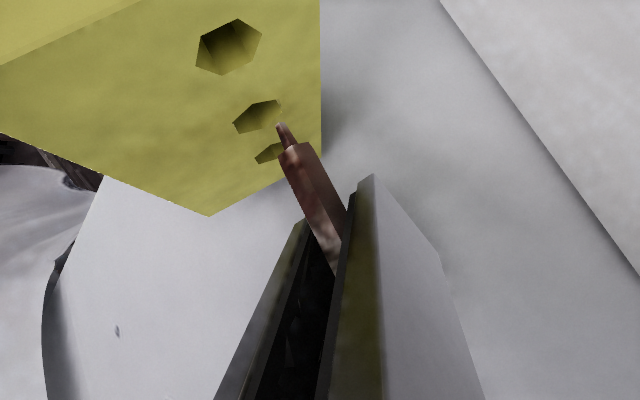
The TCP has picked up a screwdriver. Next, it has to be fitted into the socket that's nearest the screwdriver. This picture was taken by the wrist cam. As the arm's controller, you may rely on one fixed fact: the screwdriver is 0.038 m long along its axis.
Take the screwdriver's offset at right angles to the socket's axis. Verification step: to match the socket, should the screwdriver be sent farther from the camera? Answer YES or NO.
NO

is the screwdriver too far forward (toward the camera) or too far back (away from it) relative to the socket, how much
too far back, 3.9 mm

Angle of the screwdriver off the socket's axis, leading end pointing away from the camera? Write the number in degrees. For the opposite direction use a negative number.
5

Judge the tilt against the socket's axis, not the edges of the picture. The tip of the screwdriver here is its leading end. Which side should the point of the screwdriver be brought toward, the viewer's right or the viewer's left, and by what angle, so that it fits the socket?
The viewer's left, 2°
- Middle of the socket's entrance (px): (258, 117)
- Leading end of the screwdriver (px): (279, 125)
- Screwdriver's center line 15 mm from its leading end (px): (311, 186)
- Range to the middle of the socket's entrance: 6.9 cm
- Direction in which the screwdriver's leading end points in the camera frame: [-0.44, -0.86, 0.25]
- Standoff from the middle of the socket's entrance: 1.9 mm
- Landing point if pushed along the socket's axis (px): (275, 117)
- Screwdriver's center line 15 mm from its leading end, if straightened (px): (314, 186)
